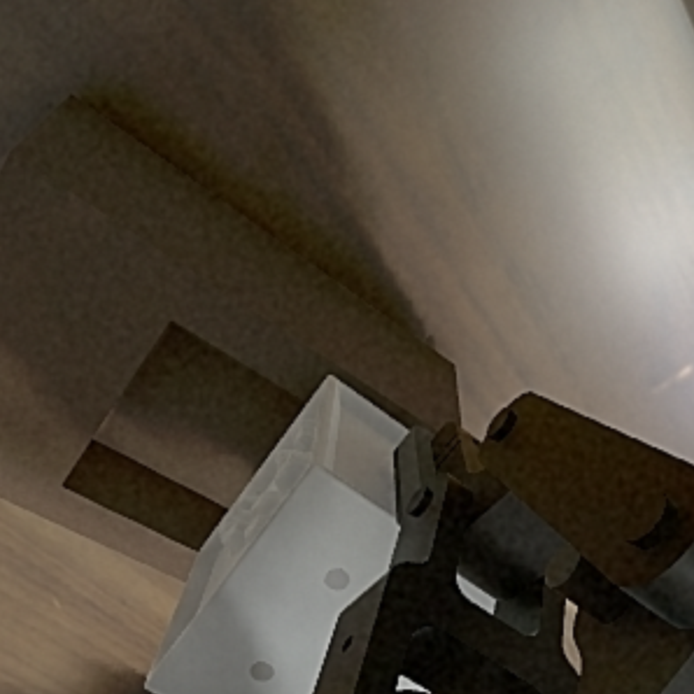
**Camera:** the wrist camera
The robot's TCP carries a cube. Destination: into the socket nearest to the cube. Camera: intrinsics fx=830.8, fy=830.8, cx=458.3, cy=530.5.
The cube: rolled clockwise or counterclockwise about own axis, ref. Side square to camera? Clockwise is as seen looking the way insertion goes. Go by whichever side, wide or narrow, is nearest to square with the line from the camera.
Clockwise
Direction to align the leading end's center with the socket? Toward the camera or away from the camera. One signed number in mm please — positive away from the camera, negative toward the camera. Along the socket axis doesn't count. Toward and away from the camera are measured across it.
-2.5
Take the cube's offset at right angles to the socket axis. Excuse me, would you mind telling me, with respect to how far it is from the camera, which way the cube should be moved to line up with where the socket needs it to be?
Nearer the camera
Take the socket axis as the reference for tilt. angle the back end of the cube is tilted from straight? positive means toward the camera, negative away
+15°
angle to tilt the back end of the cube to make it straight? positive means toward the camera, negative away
-15°
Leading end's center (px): (358, 529)
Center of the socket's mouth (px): (222, 468)
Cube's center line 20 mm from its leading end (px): (357, 570)
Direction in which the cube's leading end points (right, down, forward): [-0.09, -0.44, 0.89]
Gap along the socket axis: 11.6 mm
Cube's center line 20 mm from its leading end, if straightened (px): (355, 590)
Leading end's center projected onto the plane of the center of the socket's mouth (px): (360, 497)
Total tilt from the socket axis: 15°
